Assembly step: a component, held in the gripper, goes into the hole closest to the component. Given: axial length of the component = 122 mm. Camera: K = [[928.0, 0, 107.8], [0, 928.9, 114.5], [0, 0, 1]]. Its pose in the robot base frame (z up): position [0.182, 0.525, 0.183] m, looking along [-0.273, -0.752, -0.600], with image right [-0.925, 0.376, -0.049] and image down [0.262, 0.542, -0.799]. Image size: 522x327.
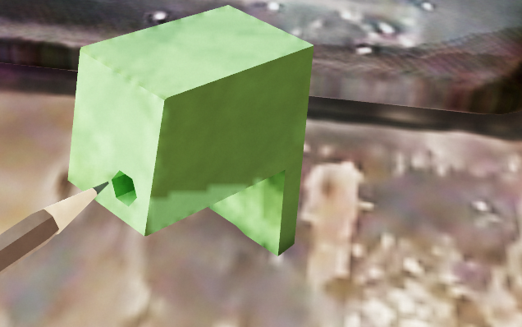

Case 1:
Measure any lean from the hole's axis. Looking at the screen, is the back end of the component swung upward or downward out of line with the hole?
downward
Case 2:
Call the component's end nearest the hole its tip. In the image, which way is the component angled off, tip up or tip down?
Tip up
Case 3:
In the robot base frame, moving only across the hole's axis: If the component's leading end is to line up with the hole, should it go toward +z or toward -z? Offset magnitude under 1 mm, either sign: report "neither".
-z
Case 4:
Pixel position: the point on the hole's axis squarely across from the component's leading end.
[112, 193]
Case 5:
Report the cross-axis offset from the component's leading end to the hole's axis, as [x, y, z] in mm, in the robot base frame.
[-0.3, 1.8, -1.7]
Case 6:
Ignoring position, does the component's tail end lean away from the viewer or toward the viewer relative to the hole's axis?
Away
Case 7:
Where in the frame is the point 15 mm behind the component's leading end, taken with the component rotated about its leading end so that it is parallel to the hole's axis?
[53, 205]
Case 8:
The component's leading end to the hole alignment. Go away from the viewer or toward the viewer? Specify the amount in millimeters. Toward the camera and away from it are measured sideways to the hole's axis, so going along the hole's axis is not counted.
0 mm
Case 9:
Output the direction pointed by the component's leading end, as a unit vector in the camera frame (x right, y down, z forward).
[0.75, -0.47, 0.46]
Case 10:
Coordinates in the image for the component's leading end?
[108, 182]
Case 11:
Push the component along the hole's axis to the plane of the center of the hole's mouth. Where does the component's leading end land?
[119, 177]
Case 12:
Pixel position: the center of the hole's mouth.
[124, 188]
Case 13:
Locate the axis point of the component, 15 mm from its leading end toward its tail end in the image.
[53, 219]
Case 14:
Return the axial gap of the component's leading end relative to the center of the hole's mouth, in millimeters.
3
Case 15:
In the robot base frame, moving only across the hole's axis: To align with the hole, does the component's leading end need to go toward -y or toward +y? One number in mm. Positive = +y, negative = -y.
2
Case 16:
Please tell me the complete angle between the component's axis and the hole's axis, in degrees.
15
